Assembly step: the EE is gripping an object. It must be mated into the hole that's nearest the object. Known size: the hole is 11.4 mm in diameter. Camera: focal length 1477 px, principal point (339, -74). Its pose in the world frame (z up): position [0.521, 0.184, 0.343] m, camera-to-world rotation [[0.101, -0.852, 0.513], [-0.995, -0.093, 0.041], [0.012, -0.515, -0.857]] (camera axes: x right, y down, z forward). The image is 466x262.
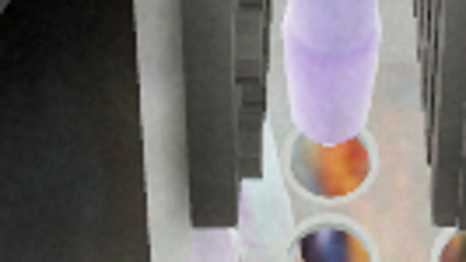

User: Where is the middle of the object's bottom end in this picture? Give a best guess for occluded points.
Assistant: (328, 142)
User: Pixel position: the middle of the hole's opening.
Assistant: (330, 158)
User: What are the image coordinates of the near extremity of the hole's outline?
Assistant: (329, 197)
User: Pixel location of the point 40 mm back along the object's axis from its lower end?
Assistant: (331, 40)
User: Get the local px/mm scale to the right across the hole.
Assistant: 7.1
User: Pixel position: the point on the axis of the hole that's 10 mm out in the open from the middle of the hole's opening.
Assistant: (330, 130)
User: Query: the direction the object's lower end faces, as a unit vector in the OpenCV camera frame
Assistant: [-0.02, 0.43, 0.90]
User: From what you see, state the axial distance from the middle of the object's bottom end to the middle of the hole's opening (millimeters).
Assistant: 0.7 mm
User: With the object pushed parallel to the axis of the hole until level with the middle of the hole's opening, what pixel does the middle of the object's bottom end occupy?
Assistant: (328, 144)
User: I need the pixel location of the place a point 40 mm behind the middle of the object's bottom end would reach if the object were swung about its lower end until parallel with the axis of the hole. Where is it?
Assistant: (330, 10)
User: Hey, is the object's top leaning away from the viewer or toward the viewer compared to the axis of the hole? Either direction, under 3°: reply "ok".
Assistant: Toward
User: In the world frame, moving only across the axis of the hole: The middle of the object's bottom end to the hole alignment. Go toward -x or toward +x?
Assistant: -x
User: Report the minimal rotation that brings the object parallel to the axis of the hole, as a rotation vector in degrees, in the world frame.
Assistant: [-1, 6, 0]
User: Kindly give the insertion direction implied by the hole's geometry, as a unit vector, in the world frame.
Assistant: [0.00, 0.00, -1.00]
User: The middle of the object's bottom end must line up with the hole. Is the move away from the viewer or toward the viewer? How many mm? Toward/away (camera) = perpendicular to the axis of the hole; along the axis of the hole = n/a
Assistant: Toward, 2.1 mm
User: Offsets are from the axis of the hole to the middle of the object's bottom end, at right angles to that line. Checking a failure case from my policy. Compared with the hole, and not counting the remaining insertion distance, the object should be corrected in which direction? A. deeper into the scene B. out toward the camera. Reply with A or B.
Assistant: B
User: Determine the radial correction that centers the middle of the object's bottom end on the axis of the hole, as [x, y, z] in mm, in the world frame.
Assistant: [-2.1, -0.4, 0.0]
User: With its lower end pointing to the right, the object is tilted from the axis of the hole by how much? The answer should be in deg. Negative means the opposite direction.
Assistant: -0.2
